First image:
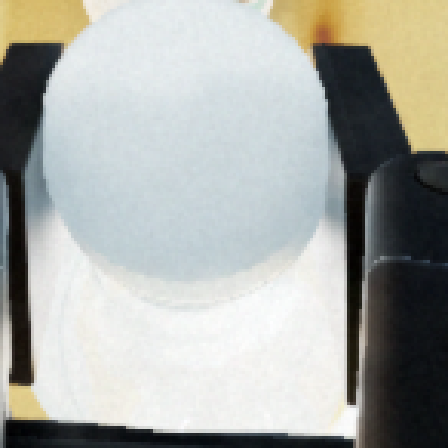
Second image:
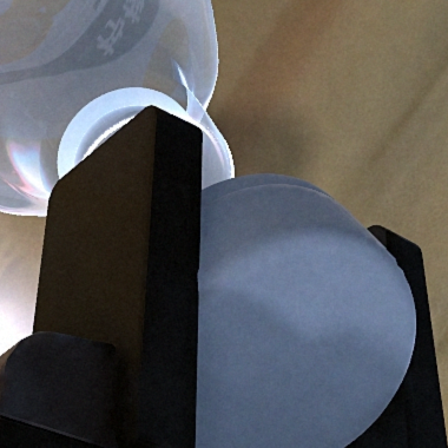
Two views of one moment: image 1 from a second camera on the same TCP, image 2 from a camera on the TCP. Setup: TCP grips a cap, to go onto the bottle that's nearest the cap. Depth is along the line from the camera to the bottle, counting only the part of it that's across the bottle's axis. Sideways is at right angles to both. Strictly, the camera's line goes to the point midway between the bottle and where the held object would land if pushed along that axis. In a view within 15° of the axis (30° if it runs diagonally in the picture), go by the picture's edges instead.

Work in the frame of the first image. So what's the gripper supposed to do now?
Shift the cap 2 mm left and 1 mm toward the bottom of the picture. Then guide it straight on.
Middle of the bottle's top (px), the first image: (180, 217)
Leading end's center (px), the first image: (189, 161)
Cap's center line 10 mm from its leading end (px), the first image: (184, 138)
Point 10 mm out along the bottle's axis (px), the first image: (177, 202)
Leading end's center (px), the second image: (244, 291)
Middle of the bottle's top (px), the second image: (152, 188)
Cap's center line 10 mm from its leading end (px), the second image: (278, 335)
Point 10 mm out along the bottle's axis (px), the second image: (174, 219)
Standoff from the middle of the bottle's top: 29 mm
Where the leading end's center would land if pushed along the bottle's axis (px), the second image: (167, 190)
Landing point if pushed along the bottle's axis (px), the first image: (198, 212)
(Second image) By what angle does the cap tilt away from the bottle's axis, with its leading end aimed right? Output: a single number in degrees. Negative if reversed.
-1
